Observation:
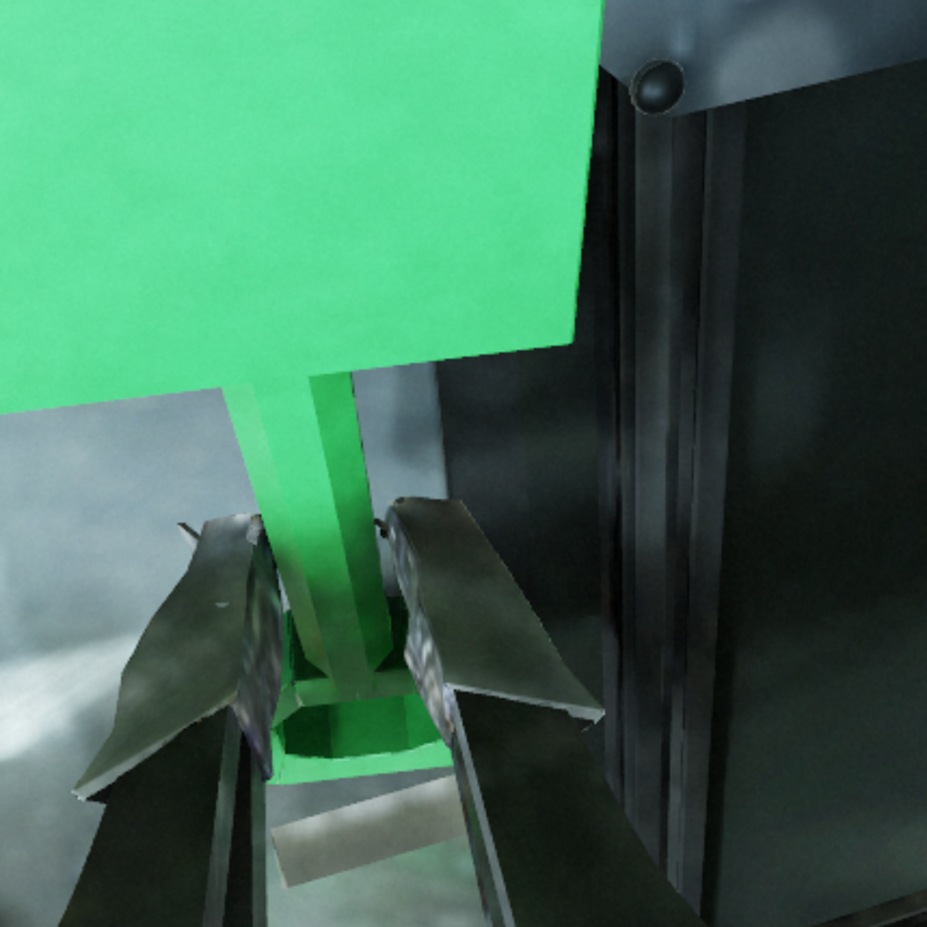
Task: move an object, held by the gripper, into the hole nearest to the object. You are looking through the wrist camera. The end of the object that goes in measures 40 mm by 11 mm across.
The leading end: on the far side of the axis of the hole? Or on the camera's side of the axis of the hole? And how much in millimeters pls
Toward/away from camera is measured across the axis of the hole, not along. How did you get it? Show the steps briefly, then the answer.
Leading end at (372, 742), hole at (390, 824)
Gap along the axis ≈ 20.9 mm
Pushed straight in, it lands at (386, 816)
Its miss has a component of 8.8 px away from the camera
Scale that way ≈ 4.86 px/mm
Offset = 8.8 / 4.86 = 1.8 mm
So: Far side, 1.8 mm
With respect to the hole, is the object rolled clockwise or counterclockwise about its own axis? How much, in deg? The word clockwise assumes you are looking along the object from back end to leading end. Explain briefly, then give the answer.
Across its leading end, its midline runs from (268, 754) to (477, 730)
Matched to the hole, that would run from (271, 774) to (472, 711)
So it's rolled about 11° clockwise
So: Clockwise, 11°
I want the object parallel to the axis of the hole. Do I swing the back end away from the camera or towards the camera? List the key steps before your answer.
If it were straight, the object would be seen about 38° from end-on
It's seen about 20° from end-on
Its back end leans 38 - 20 = 18° towards the camera, so its leading end points away from the camera
So: Away
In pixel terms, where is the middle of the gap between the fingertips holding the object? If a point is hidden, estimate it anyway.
(323, 509)
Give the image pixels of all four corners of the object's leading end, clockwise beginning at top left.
(266, 722), (472, 698), (481, 762), (269, 786)
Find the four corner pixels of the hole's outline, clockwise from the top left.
(269, 829), (491, 763), (514, 819), (283, 889)
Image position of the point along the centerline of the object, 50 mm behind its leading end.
(343, 615)
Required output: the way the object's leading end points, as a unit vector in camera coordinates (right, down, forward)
[0.09, 0.53, 0.84]
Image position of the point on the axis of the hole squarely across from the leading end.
(376, 750)
